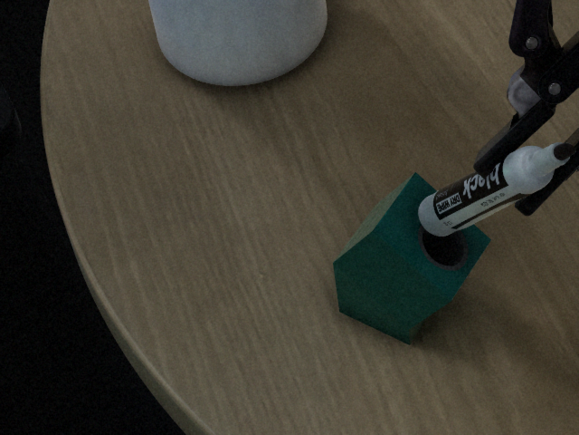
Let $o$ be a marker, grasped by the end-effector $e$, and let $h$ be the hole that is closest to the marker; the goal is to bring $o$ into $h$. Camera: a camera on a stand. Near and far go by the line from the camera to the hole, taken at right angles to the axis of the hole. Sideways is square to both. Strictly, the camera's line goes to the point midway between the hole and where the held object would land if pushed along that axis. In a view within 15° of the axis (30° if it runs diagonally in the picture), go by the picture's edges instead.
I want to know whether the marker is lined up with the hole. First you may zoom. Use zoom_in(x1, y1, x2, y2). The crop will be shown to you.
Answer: zoom_in(380, 130, 560, 310)
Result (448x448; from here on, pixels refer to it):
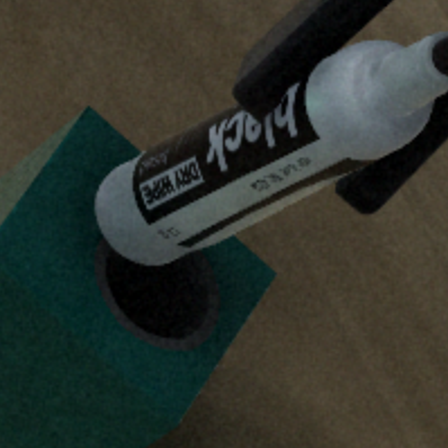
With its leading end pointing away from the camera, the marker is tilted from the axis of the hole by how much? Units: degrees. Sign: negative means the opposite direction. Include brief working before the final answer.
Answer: If it were straight, the marker would be seen about 40° from end-on
It's seen about 26° from end-on
Its back end leans 40 - 26 = 14° closer to the camera, so its leading end points farther from the camera
Answer: 14
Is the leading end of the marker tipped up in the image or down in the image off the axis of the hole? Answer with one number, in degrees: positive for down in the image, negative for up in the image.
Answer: -5
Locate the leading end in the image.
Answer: (143, 214)
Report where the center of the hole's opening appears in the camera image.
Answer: (156, 285)
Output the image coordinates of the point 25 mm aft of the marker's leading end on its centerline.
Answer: (203, 183)
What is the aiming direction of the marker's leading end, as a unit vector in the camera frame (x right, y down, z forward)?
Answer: [-0.31, 0.20, 0.93]
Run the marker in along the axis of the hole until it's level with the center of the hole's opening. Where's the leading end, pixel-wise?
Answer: (129, 225)
